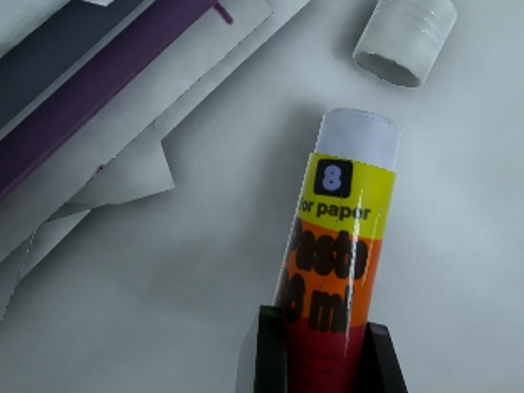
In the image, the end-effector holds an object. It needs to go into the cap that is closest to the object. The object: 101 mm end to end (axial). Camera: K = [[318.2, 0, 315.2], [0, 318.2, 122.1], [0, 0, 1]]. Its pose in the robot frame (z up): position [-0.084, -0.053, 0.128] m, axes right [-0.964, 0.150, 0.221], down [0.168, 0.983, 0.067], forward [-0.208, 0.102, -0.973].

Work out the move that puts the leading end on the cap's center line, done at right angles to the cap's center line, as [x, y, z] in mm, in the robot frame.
[-3.1, 2.3, -10.9]
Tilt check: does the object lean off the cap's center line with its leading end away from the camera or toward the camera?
away
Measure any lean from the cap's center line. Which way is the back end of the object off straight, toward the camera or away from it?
Toward the camera, by 6°.
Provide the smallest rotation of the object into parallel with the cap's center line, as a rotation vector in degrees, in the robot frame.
[-8, 6, -11]
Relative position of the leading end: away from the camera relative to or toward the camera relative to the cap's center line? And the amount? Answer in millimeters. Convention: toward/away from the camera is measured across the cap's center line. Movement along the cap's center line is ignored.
Hard to tell from this view: probably between 18.0 mm toward and 8.0 mm toward. I'd look again from closer, or from another side.
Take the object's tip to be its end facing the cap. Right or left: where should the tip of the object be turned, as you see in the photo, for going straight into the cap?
right
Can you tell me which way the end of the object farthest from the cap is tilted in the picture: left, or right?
Right
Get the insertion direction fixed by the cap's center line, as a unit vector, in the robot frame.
[-0.60, -0.80, 0.00]
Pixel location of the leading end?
(362, 118)
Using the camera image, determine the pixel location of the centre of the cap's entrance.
(386, 70)
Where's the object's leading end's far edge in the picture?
(360, 124)
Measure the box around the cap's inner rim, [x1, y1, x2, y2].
[354, 52, 419, 87]
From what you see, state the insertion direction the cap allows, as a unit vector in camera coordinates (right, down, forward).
[0.46, -0.89, 0.04]
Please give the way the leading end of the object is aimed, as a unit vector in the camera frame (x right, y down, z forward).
[0.24, -0.96, 0.17]
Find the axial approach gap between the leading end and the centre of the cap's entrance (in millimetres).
21.9 mm
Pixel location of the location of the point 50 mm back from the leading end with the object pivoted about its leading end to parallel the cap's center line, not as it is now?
(296, 250)
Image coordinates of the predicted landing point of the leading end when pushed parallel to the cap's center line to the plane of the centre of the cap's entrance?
(391, 62)
